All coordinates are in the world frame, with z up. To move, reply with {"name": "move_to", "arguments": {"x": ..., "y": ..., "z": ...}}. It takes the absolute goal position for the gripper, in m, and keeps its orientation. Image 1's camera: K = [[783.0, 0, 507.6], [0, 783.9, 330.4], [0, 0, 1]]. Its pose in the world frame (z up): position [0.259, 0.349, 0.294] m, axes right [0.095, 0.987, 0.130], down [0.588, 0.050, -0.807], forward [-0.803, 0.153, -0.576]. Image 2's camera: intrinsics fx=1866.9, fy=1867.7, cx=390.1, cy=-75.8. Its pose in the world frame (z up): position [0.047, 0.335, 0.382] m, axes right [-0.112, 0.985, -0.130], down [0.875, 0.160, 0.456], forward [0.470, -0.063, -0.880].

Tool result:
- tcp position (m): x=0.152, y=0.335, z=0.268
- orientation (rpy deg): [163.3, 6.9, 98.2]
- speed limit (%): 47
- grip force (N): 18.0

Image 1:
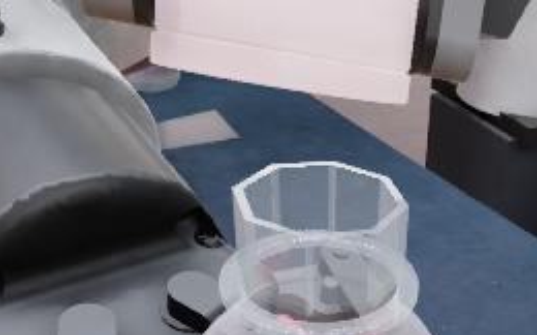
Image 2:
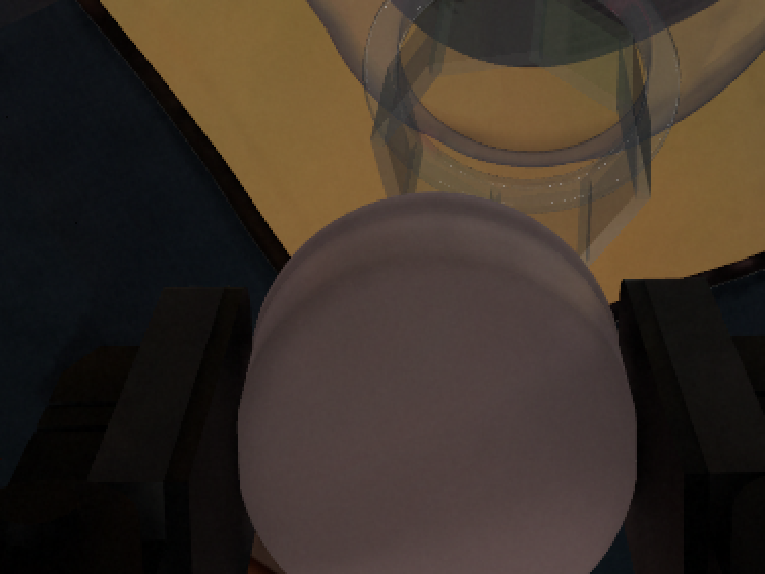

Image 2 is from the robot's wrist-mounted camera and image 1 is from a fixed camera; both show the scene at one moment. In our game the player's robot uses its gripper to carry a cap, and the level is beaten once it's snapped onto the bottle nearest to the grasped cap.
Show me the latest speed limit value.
47%

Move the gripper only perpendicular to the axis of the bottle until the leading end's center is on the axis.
{"name": "move_to", "arguments": {"x": 0.144, "y": 0.339, "z": 0.268}}
